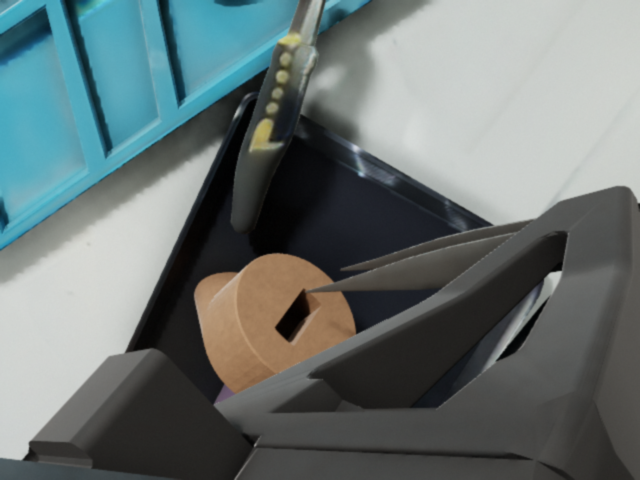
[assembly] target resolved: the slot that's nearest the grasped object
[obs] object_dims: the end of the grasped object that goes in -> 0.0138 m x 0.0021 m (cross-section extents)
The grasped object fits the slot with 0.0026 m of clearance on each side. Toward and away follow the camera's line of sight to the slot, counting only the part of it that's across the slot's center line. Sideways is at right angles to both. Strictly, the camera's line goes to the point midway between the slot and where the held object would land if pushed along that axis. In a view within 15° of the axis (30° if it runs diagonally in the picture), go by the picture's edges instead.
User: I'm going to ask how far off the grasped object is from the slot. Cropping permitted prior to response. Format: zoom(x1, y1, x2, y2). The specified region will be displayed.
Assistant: zoom(240, 60, 570, 390)
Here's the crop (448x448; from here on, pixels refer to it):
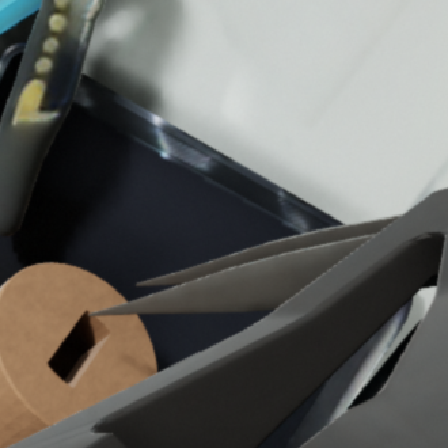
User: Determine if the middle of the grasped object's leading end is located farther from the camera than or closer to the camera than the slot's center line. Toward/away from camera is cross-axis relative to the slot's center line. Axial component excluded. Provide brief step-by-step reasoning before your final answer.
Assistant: Leading end at (113, 299), slot at (80, 347)
Gap along the axis ≈ 11.6 mm
Pushed straight in, it lands at (81, 325)
Its miss has a component of 15.2 px farther from the camera
Scale that way ≈ 3.52 px/mm
Offset = 15.2 / 3.52 = 4.3 mm
Answer: farther
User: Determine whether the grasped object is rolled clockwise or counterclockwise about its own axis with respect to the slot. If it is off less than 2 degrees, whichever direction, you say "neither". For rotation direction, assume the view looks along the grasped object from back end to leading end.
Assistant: clockwise
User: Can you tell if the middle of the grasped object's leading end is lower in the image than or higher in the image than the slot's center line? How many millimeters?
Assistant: 3.5 mm higher
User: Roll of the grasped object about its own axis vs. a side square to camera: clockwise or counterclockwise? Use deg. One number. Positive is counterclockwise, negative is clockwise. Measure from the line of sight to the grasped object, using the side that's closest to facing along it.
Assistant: 19
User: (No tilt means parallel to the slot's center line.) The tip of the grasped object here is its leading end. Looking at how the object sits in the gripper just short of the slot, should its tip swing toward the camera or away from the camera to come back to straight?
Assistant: Its tip should swing 15° toward the camera.
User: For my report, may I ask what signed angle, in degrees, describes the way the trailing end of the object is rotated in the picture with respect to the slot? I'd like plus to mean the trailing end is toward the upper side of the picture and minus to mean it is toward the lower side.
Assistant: -17°
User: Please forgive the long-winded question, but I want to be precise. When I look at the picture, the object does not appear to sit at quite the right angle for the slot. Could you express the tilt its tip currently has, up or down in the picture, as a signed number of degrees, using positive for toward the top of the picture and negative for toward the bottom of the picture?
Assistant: +17°
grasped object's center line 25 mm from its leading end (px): (192, 286)
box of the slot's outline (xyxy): [46, 308, 111, 389]
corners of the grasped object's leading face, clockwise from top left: (87, 313), (136, 283), (137, 286), (89, 317)
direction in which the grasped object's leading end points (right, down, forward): [-0.57, 0.14, 0.81]
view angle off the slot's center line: 43 degrees
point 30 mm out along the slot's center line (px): (168, 279)
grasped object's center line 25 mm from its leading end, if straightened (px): (190, 237)
